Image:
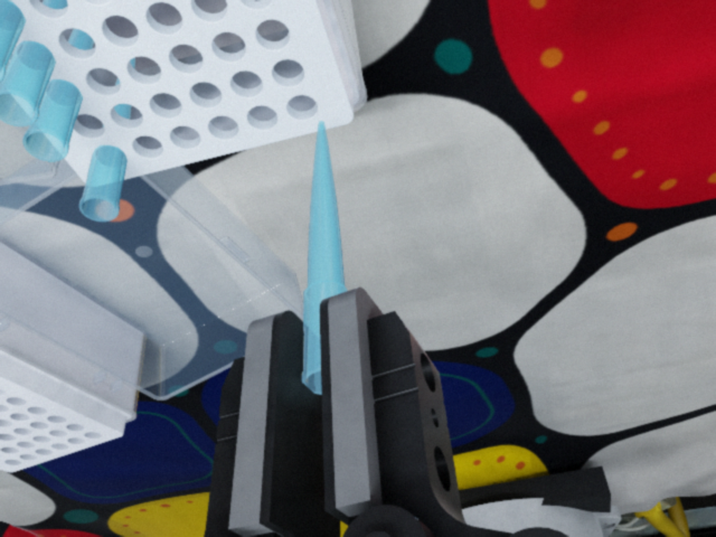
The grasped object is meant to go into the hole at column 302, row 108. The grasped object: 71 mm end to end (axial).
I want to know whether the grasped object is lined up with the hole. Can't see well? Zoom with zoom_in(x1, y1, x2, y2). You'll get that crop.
zoom_in(190, 50, 390, 250)
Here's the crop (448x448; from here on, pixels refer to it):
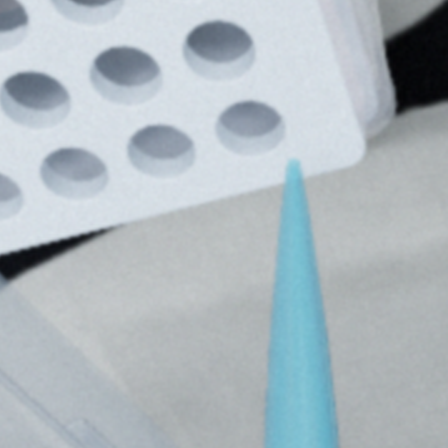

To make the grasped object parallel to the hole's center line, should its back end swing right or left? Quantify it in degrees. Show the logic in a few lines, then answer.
Leading end at (293, 164)
30 mm back along its center line: (299, 362)
If it were straight, that would be at (303, 368)
The difference has a component of 4.3 px left
At about 10.58 px/mm, that's 4.3 / 10.58 = 0.4 mm
Its back end leans asin(0.4 / 30) = 1° that way, so its leading end points right
Answer: Right, 1°

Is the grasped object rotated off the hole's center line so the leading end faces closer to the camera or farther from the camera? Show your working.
If it were straight, the grasped object would be seen about 39° from end-on
It's seen about 37° from end-on
Its back end leans 39 - 37 = 2° closer to the camera, so its leading end points farther from the camera
Answer: Farther

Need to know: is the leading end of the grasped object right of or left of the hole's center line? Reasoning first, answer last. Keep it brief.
Leading end at (293, 164), hole at (250, 130)
Gap along the axis ≈ 8.6 mm
Pushed straight in, it lands at (291, 114)
Its miss has a component of 41.1 px right
Scale that way ≈ 8.95 px/mm
Offset = 41.1 / 8.95 = 4.6 mm
Answer: Right

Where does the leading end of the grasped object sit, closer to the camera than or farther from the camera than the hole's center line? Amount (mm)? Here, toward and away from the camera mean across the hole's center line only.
Closer, 2.1 mm

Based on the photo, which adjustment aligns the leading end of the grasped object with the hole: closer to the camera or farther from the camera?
Farther

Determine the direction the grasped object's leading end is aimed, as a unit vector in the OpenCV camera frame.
[-0.05, -0.77, 0.64]

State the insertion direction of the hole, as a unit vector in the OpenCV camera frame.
[-0.07, -0.78, 0.62]

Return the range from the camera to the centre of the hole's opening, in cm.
16.7 cm
